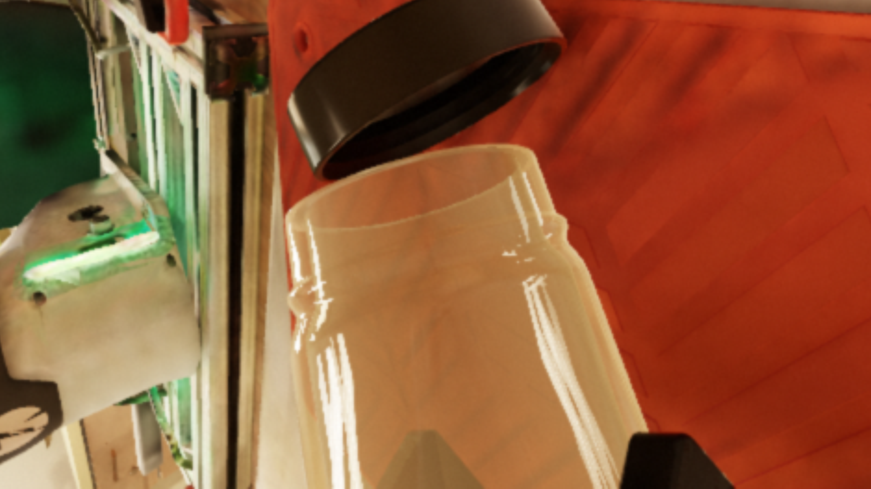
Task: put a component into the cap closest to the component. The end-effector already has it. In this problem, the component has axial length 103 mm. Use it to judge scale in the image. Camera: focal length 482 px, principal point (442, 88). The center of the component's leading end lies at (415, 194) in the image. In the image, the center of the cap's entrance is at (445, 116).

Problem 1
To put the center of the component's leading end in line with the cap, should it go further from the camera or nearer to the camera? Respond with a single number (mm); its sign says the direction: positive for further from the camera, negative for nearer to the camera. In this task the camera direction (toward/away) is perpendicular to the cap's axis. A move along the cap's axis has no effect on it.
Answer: -3
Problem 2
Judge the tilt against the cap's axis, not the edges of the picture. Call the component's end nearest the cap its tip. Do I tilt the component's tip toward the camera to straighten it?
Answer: Yes.
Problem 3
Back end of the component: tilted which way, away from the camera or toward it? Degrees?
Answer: Toward the camera, 10°
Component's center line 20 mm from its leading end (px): (444, 313)
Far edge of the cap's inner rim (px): (449, 137)
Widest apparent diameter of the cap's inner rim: 271 px
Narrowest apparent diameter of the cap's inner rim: 54 px
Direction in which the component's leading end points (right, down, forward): [-0.26, -0.87, 0.41]
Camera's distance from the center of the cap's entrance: 8.7 cm
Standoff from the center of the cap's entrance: 9 mm
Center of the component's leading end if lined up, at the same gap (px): (470, 162)
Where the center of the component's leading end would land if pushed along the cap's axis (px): (392, 148)
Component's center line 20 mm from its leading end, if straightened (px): (469, 301)
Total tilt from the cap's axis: 15 degrees
